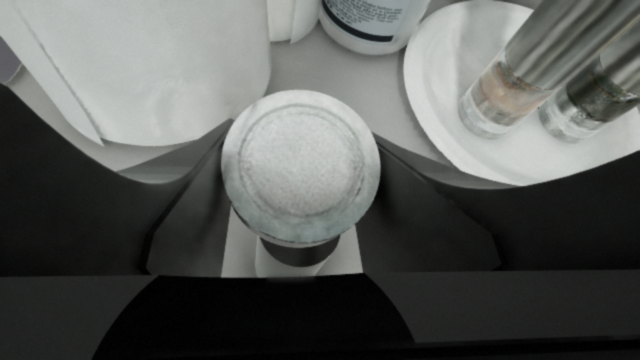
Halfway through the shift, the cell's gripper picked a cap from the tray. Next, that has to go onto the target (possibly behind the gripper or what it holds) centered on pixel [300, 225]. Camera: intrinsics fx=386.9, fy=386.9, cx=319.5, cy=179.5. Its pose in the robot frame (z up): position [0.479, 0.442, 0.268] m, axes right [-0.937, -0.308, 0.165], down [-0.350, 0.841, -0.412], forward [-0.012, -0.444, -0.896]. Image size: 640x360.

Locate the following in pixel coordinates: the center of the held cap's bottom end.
[298, 175]

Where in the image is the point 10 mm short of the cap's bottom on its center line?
[301, 165]

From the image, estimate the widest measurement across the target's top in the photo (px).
84 px

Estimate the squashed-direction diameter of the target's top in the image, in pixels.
79 px

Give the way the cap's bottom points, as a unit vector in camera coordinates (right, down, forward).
[-0.14, 0.25, 0.96]

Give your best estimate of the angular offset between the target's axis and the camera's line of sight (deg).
19 degrees

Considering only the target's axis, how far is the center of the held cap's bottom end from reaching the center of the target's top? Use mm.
79.1 mm

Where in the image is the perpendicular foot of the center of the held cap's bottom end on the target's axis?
[331, 143]

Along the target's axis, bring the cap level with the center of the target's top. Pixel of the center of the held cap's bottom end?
[278, 247]

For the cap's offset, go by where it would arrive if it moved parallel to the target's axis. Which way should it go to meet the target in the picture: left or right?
Right

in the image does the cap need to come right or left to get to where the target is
right

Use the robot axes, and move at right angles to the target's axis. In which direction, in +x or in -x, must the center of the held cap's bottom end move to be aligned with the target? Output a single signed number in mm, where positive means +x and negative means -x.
-5.8

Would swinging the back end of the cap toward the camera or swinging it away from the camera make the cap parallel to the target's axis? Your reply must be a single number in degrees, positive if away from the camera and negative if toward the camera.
+10

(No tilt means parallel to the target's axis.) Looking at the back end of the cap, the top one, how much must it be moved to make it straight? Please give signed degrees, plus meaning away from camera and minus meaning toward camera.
+10°

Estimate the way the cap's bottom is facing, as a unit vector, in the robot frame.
[0.03, -0.17, -0.99]

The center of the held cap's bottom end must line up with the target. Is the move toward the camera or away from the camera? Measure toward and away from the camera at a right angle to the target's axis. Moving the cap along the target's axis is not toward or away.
away

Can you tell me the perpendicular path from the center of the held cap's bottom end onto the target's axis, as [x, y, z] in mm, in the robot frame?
[-5.8, -13.7, 0.0]

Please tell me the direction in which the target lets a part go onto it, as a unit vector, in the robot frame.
[0.00, 0.00, -1.00]
